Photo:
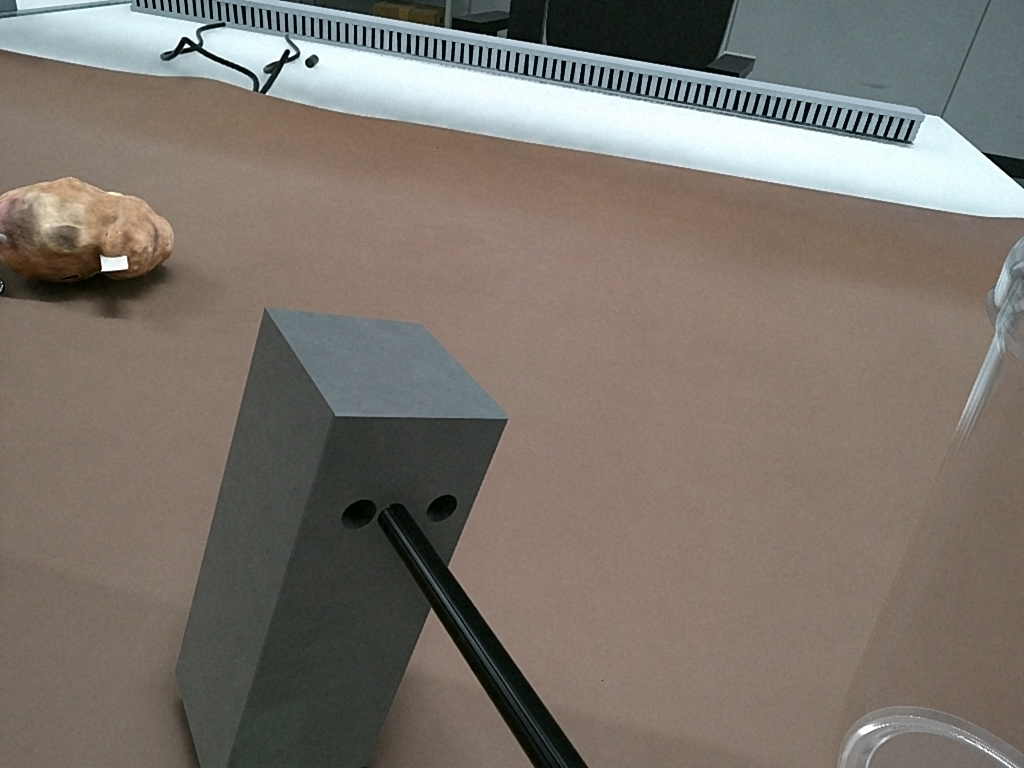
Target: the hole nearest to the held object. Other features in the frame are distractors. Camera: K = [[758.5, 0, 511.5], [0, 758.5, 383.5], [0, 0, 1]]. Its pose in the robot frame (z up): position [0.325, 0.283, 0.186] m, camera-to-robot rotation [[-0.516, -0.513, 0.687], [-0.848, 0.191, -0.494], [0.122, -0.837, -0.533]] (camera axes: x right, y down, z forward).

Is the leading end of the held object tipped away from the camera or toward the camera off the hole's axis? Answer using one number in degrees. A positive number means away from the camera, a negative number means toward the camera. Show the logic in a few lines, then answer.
If it were straight, the held object would be seen about 49° from end-on
It's seen about 46° from end-on
Its rear end leans 49 - 46 = 3° toward the camera, so its leading end points away from the camera
So: 3
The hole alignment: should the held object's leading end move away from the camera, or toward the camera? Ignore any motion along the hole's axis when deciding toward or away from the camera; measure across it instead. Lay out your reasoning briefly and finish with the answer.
Leading end at (392, 516), hole at (359, 514)
Gap along the axis ≈ 6.0 mm
Pushed straight in, it lands at (379, 496)
Its miss has a component of 4.9 px toward the camera
Scale that way ≈ 3.63 px/mm
Offset = 4.9 / 3.63 = 1.3 mm
So: Away
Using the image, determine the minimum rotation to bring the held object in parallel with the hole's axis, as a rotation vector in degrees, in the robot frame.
[0, -3, 1]
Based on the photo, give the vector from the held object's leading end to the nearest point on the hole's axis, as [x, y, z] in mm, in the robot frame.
[0.0, 3.9, -3.2]
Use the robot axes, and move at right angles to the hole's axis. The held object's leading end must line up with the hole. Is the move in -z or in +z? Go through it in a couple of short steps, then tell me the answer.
Move right ≈ -4.9 mm, along [0.00, -0.92, 0.40]
Move away from the camera ≈ 1.4 mm, along [0.00, -0.40, -0.92]
z: -4.9 × 0.4 + 1.4 × -0.92 = -3.2 mm
So: -z
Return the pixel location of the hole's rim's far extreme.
(365, 525)
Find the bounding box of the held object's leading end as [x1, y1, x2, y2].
[377, 503, 406, 529]
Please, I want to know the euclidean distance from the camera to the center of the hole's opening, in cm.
14.7 cm
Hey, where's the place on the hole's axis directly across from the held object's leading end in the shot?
(371, 535)
